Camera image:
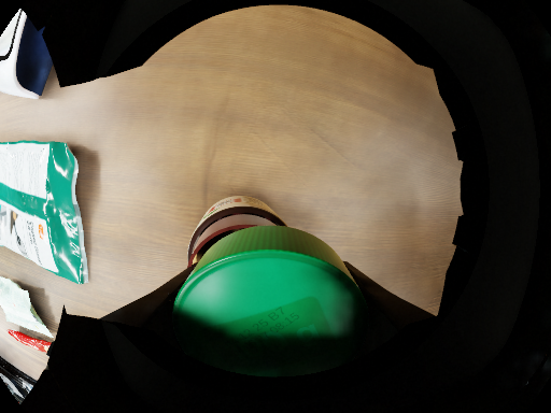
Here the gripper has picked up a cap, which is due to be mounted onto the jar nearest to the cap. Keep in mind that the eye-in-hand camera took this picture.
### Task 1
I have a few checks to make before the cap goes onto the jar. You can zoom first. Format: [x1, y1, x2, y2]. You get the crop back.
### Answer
[140, 150, 390, 400]
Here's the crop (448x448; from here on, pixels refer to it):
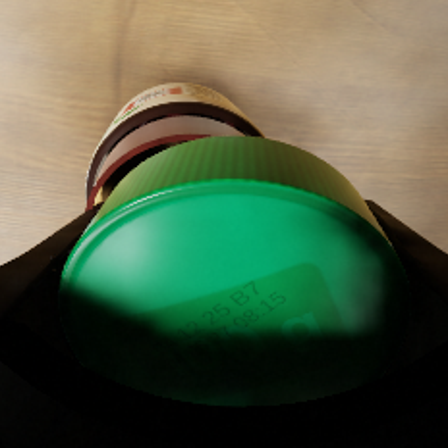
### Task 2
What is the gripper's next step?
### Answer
Swing the cap's tail end 11° to the right, pivoting on its leading end. Shift the cap 8.7 mm to the left and 1.4 mm toward the viewer. Then push it straight on.
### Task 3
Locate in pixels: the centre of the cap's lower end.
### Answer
[235, 273]
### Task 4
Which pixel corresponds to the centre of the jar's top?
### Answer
[191, 238]
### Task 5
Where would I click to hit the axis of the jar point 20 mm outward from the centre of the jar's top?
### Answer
[198, 280]
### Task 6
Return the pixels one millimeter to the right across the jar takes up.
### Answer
3.7
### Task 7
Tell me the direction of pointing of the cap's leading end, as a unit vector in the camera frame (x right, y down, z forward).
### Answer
[0.00, -0.18, 0.98]
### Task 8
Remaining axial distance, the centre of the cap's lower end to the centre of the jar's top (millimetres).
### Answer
18.7 mm
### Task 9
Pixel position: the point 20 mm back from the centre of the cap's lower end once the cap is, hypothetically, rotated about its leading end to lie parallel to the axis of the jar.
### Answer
[253, 329]
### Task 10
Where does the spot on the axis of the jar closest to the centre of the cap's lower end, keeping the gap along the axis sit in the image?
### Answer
[197, 276]
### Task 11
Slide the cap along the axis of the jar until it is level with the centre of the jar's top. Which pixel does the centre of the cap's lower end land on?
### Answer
[223, 236]
